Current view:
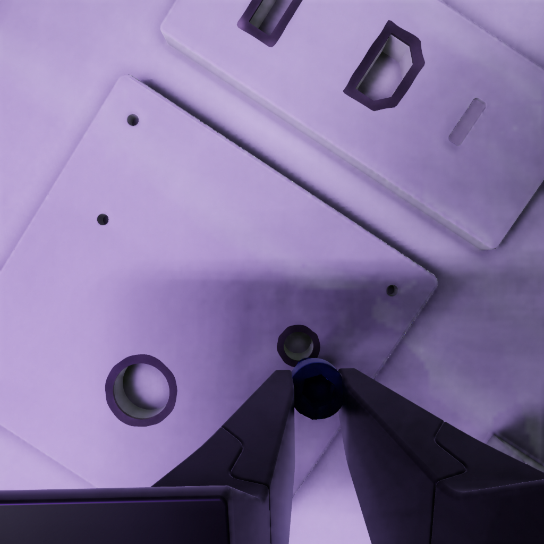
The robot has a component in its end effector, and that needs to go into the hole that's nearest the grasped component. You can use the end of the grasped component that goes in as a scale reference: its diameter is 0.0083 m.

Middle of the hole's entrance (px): (298,346)
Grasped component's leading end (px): (308,371)
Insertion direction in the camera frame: [0.02, -0.05, 1.00]
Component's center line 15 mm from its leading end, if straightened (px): (311,388)
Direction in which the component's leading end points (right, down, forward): [0.01, 0.07, 1.00]
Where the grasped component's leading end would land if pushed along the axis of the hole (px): (307,369)
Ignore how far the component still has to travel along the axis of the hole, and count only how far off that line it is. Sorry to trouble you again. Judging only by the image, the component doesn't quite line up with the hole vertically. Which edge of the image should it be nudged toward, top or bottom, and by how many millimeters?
Top, 7.0 mm
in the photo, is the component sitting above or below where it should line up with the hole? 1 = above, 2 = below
2
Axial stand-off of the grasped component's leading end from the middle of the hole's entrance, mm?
Unclear from nearly end-on: roughly 0 to 10 mm. A side view would settle it.
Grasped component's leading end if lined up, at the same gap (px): (298,347)
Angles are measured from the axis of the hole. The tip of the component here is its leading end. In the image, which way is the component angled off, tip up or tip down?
Tip down
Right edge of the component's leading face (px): (322,371)
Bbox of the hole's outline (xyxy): [283, 331, 313, 361]
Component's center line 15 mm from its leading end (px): (312,380)
